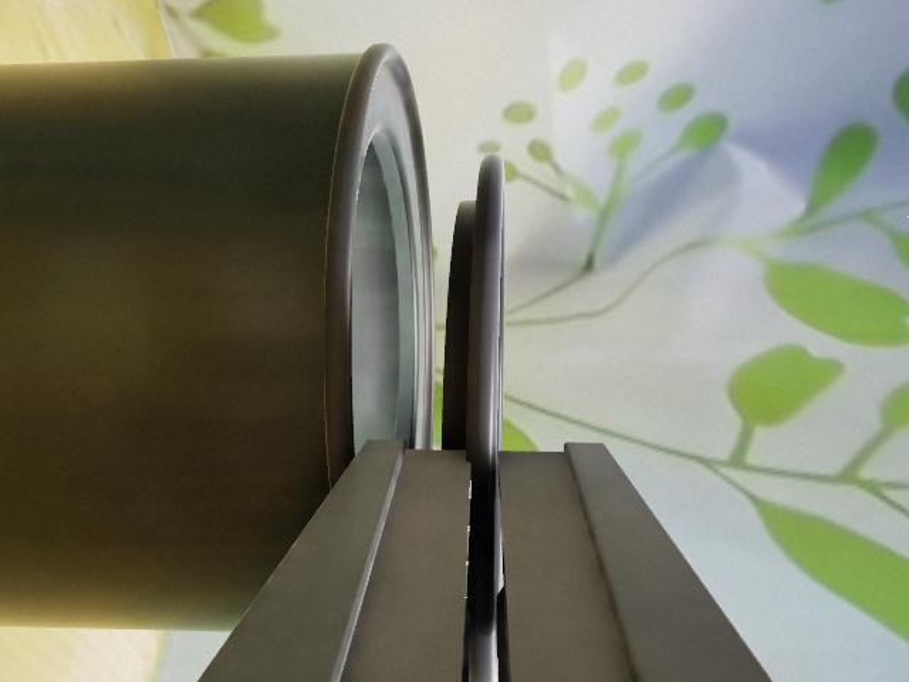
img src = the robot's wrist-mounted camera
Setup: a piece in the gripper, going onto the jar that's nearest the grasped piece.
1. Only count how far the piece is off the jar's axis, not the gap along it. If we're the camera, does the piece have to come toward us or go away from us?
away from us
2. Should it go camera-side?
No.
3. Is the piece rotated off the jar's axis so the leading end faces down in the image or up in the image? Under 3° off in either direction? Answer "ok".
ok
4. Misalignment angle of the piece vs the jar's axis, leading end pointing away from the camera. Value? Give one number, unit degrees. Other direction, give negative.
0
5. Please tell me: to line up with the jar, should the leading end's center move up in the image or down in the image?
up
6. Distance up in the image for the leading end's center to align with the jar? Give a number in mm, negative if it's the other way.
14
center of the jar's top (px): (407, 343)
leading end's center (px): (461, 427)
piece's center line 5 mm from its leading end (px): (491, 428)
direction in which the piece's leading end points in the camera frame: [-1.00, -0.02, 0.07]
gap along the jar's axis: 11 mm
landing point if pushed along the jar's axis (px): (396, 427)
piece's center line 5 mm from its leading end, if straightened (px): (491, 427)
